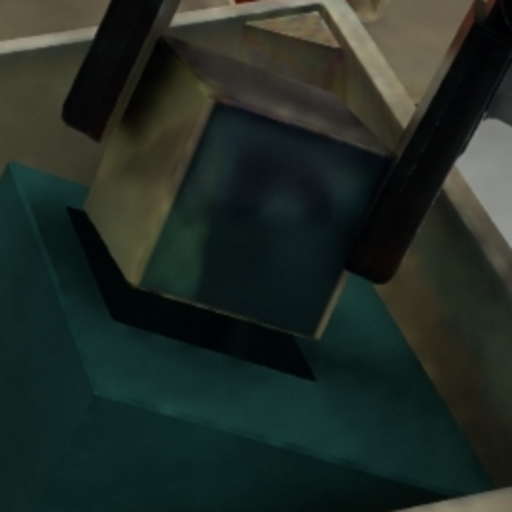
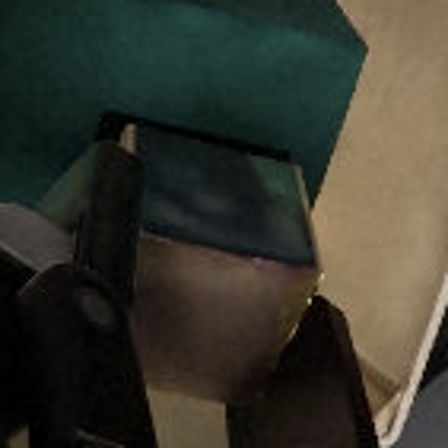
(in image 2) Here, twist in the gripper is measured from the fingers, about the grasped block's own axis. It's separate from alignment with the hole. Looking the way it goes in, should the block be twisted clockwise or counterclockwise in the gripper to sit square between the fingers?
It should be twisted clockwise in the gripper.
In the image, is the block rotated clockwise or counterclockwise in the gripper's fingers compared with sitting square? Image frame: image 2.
counterclockwise
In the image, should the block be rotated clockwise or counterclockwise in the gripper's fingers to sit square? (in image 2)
clockwise
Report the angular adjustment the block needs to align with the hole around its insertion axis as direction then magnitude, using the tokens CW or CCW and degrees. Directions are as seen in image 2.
CCW 2
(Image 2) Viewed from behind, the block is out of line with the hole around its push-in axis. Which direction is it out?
Clockwise
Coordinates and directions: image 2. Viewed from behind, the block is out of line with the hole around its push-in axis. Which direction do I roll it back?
Counterclockwise
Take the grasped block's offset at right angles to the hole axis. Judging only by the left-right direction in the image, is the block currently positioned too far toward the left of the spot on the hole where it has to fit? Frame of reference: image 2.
No
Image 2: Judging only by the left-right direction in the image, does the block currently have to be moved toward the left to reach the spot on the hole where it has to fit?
Yes
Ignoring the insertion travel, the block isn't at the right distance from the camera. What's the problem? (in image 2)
It's too close to the camera.
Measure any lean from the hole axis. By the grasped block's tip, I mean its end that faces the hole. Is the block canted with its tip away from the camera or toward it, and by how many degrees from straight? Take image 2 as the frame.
Tip toward the camera, 7°
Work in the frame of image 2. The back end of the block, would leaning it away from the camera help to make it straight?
No
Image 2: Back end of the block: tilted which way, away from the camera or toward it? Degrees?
Away from the camera, 7°
